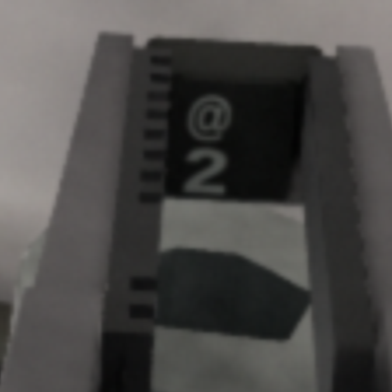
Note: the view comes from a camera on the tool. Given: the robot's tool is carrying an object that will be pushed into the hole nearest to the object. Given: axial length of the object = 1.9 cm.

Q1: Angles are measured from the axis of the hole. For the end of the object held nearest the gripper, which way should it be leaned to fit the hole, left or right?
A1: right
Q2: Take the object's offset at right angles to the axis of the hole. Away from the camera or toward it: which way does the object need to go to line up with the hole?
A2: toward
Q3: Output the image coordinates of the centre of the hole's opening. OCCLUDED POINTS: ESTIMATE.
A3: (208, 290)
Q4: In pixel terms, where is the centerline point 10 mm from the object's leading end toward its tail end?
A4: (230, 122)
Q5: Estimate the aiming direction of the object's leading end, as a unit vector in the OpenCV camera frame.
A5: [-0.06, 0.93, 0.37]
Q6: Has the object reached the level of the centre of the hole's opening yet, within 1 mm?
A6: No
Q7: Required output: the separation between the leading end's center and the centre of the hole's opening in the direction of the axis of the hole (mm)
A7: 8.2
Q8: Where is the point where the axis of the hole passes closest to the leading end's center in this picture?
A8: (219, 222)
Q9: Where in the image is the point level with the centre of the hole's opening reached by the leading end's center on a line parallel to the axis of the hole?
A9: (213, 274)
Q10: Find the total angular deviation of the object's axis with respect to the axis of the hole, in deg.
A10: 4
